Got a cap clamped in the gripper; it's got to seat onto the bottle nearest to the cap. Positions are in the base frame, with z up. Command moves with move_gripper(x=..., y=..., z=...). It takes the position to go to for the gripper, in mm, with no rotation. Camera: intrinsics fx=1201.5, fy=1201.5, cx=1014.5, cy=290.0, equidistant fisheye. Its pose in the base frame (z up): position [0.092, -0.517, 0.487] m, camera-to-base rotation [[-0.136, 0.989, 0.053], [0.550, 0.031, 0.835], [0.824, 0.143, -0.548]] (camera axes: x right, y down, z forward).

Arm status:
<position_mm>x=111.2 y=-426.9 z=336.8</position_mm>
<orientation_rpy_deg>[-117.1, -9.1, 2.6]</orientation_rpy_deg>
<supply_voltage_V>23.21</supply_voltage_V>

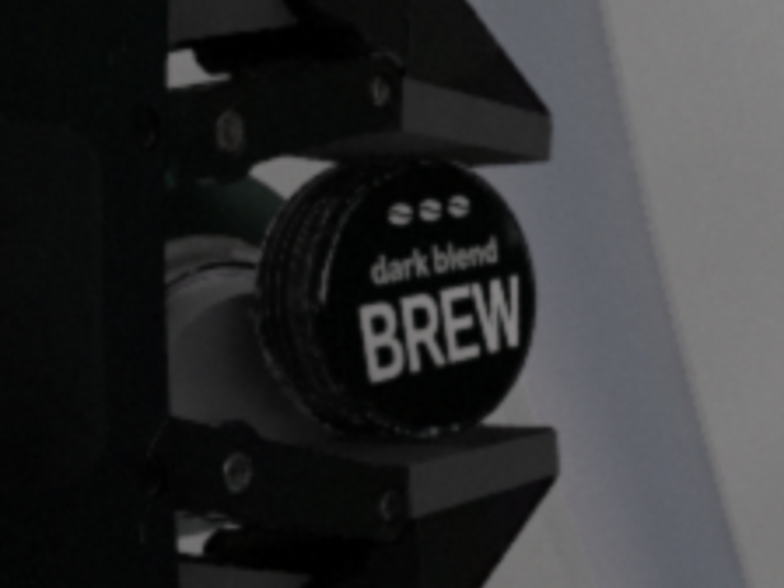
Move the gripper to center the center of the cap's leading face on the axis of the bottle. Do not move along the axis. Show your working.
Now at x=111.2 y=-426.9 z=336.8
Move by x=17.3 y=-12.8 z=0.0
x: 111.2 + 17.3 = 128.5
y: -426.9 - 12.8 = -439.7
z: 336.8 + 0.0 = 336.8
=> move_gripper(x=128.5, y=-439.7, z=336.8)
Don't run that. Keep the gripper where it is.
move_gripper(x=111.2, y=-426.9, z=336.8)
